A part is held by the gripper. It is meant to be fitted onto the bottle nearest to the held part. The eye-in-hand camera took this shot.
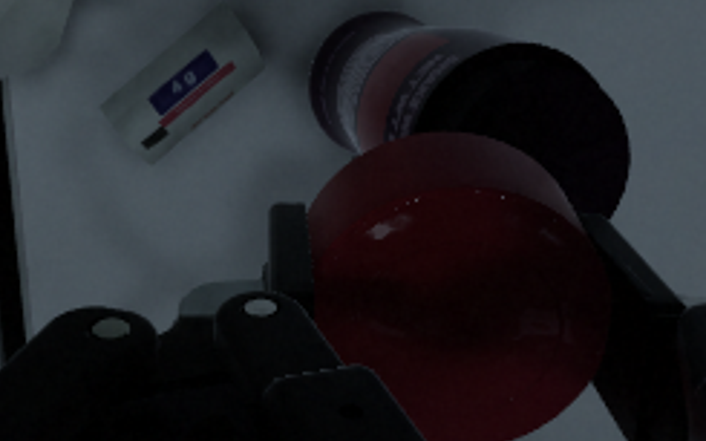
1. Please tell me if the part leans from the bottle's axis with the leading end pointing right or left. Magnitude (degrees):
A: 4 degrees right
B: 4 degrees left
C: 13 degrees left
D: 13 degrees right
D

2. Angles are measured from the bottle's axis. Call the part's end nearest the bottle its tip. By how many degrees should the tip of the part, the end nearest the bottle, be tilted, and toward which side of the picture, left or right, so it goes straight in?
13° to the left

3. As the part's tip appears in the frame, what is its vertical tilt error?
Tip tilted up

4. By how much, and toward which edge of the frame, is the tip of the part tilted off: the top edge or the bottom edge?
12° toward the top edge

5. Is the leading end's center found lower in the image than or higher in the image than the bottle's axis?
lower

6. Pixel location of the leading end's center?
(437, 258)

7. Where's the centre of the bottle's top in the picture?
(541, 167)

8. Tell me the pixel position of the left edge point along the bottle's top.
(446, 173)

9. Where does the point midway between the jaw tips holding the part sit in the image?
(429, 252)

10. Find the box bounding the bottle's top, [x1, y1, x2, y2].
[446, 67, 630, 265]

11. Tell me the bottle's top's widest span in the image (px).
202 px

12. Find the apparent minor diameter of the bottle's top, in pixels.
178 px

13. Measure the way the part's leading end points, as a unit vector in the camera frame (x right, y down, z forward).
[0.00, -0.32, 0.95]

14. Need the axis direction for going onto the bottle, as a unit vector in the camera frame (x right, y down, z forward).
[-0.23, -0.12, 0.97]

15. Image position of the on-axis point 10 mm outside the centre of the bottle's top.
(565, 179)

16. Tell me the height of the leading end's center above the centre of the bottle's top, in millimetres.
23.9 mm

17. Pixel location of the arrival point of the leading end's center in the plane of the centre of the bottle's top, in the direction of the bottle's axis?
(391, 216)
